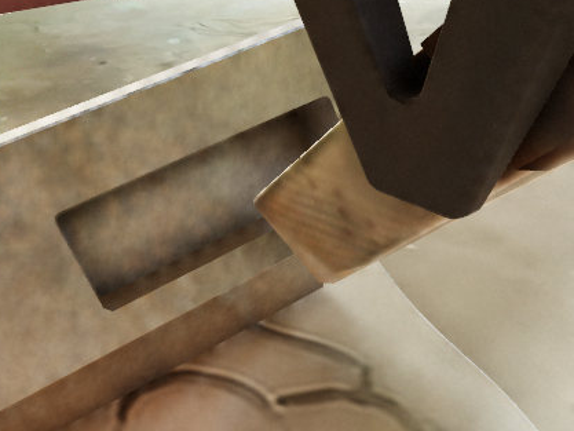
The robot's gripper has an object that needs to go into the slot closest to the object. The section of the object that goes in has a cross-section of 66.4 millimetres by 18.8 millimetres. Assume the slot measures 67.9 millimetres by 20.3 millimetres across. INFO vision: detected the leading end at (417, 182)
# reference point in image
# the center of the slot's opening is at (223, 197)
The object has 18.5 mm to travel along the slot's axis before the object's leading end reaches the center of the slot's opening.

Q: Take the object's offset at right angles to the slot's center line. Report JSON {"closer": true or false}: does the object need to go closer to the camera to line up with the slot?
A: {"closer": true}
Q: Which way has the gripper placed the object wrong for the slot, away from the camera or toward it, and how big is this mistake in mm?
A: Away from the camera, 28.5 mm.
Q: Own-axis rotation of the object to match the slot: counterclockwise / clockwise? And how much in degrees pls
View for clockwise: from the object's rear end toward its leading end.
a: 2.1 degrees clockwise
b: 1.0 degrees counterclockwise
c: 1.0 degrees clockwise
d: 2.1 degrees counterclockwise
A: d
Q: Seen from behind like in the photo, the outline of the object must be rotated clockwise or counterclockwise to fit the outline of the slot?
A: counterclockwise
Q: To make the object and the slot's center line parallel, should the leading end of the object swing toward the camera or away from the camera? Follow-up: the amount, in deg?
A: toward, 9.0 degrees
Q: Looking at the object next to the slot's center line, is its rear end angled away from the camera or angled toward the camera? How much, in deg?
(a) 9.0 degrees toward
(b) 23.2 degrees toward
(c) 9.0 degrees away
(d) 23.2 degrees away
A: a
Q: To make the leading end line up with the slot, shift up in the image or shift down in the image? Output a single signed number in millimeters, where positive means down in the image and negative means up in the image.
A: 2.2
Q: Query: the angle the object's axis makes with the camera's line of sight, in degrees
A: 47.0 degrees
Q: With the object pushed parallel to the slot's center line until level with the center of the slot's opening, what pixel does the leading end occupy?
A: (339, 184)
